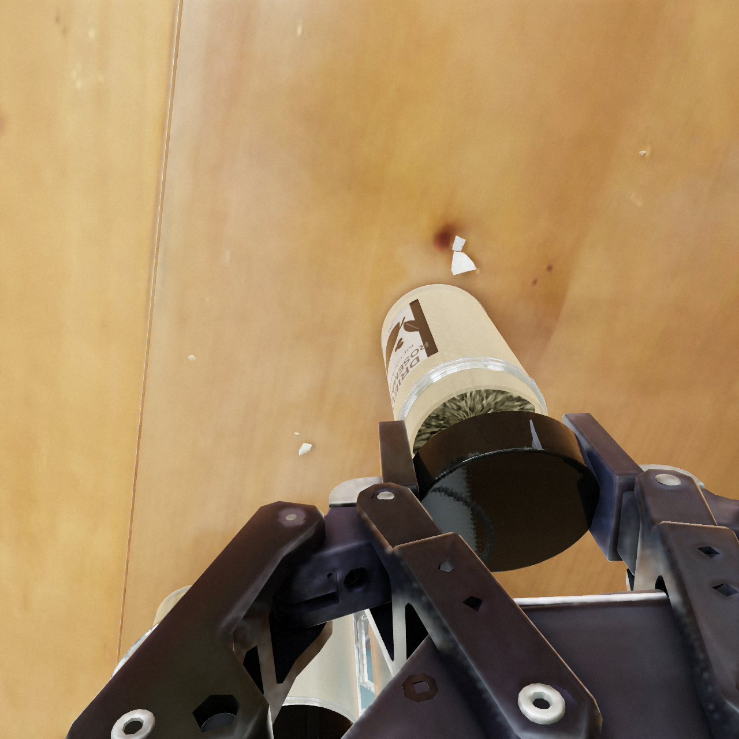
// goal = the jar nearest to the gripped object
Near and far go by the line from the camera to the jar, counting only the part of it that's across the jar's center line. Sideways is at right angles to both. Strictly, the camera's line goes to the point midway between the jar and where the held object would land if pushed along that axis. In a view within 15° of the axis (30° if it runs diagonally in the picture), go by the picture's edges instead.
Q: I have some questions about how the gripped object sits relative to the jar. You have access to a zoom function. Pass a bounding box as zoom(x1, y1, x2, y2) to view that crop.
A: zoom(330, 330, 600, 600)
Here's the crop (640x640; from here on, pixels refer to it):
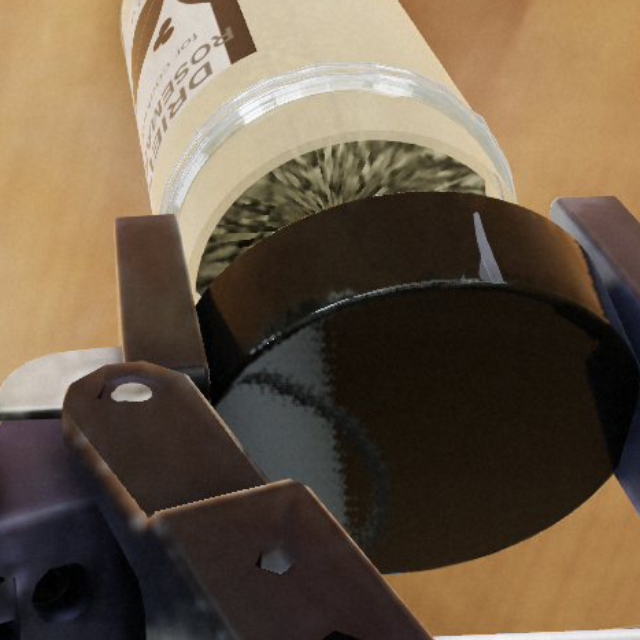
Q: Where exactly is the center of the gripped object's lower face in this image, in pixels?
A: [390, 348]
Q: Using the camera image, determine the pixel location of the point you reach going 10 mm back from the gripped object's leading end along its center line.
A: [412, 424]
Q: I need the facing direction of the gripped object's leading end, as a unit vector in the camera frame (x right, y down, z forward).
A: [-0.06, -0.62, 0.79]
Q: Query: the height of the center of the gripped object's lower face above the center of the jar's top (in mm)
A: 12
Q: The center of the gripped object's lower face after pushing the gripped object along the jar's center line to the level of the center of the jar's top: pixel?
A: [366, 289]
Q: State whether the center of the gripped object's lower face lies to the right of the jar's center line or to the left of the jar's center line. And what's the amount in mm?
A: 1 mm right
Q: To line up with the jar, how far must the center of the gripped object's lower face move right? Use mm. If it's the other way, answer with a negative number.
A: -1
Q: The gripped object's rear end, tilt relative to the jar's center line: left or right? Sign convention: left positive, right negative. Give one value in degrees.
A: 5
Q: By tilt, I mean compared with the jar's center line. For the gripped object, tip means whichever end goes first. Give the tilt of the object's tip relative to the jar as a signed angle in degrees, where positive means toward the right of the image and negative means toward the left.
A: +5°
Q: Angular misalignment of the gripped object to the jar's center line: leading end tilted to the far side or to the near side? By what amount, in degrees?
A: 14 degrees to the near side
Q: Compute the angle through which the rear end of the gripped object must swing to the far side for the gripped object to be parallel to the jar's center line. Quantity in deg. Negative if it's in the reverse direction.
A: -14
